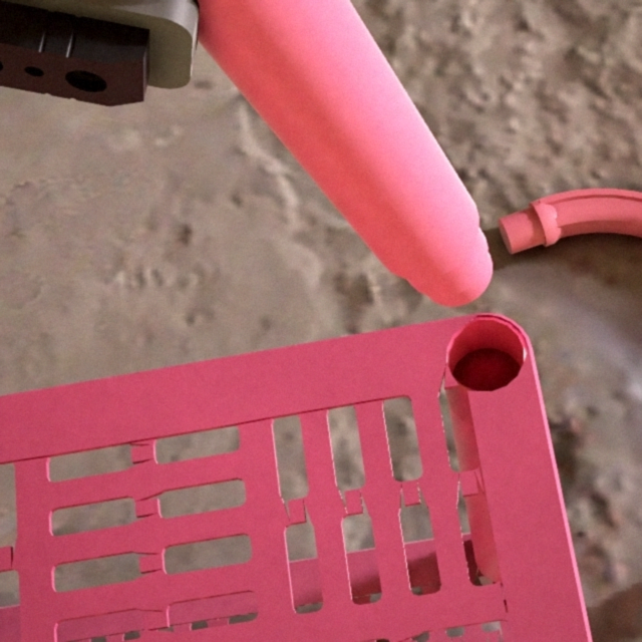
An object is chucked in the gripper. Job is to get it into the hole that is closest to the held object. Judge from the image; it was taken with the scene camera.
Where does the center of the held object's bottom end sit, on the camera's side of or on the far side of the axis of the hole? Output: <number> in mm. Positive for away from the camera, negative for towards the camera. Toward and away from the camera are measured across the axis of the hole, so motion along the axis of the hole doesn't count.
0.5
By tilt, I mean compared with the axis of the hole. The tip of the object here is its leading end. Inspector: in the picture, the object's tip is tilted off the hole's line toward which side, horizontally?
Right
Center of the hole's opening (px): (485,355)
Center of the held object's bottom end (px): (456,271)
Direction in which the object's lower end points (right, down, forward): [0.36, 0.36, 0.86]
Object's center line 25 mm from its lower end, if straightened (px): (450,225)
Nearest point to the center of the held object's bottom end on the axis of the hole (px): (477,271)
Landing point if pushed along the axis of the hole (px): (466,355)
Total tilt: 13°
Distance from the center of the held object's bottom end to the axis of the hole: 5.1 mm
